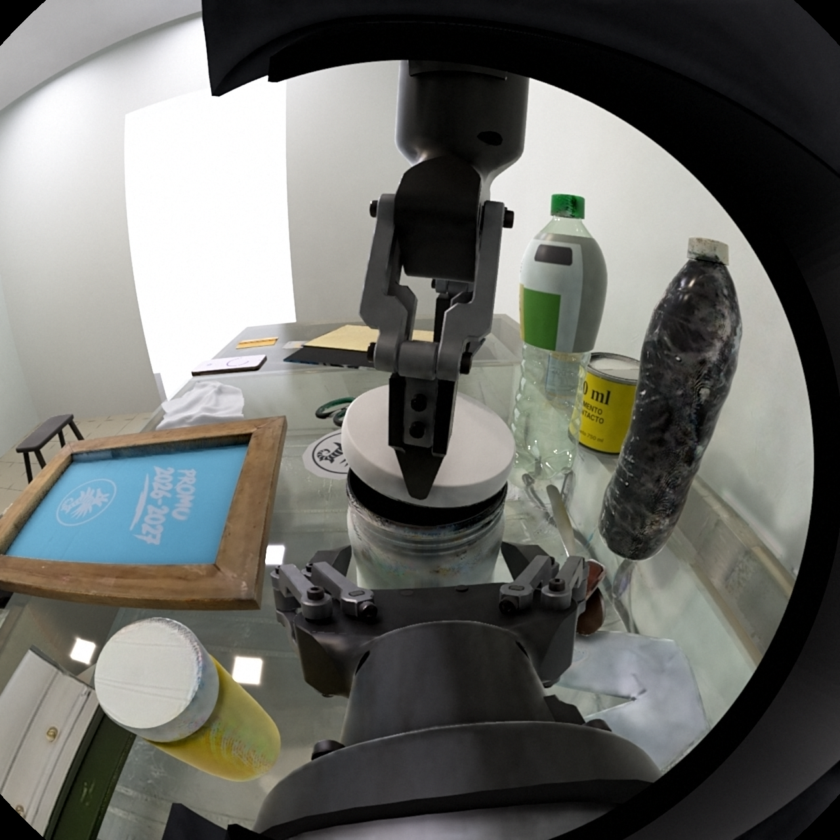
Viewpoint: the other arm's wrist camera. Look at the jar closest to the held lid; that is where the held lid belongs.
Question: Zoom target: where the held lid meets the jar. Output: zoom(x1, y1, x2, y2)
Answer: zoom(270, 250, 590, 570)
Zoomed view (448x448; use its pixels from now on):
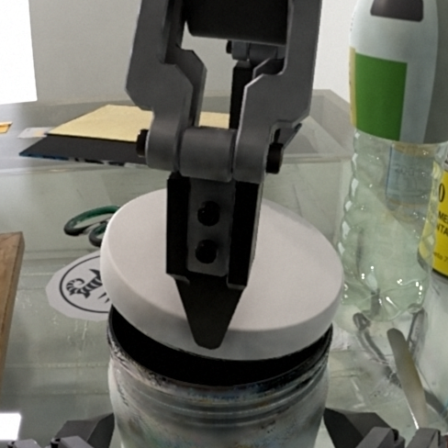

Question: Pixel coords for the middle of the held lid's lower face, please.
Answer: [221, 273]

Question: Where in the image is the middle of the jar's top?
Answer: [219, 310]

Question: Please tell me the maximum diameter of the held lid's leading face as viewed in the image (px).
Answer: 240 px

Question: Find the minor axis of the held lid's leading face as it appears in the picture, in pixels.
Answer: 146 px

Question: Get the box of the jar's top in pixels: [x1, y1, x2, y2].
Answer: [106, 254, 331, 388]

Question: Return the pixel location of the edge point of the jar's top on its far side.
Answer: [220, 253]

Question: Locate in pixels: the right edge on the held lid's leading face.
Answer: [334, 290]

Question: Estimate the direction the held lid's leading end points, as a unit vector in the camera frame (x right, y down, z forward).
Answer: [-0.17, 0.82, 0.55]

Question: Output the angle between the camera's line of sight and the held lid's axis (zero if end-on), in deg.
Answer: 53 deg

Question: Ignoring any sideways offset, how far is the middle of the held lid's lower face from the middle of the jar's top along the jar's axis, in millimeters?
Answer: 16.1 mm

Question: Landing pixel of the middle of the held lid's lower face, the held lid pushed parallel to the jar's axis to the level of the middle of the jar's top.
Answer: [220, 309]

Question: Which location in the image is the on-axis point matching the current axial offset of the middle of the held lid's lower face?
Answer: [219, 274]

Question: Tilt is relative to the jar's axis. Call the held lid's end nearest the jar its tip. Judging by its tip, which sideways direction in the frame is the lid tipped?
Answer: Left

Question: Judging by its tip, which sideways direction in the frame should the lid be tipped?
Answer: Right

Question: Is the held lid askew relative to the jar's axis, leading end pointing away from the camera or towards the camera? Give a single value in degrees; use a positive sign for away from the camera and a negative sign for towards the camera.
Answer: 5
